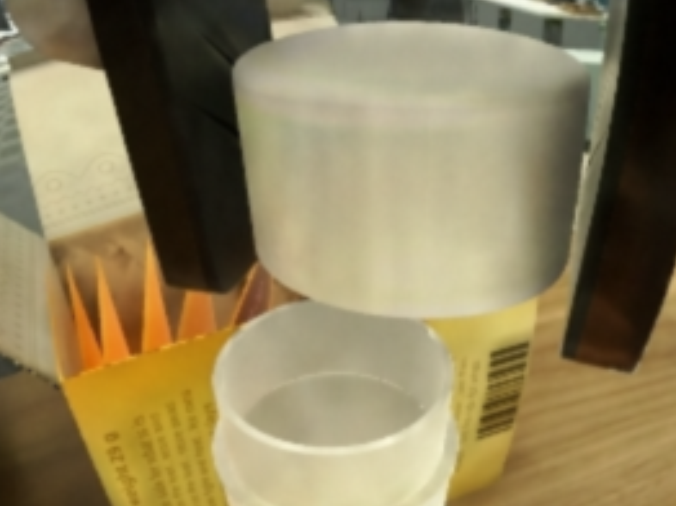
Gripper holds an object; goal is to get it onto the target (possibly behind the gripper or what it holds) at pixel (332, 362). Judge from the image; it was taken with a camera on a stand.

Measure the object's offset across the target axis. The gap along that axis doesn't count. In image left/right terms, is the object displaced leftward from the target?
No
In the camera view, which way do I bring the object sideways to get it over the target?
To the left
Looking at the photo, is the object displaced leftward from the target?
No
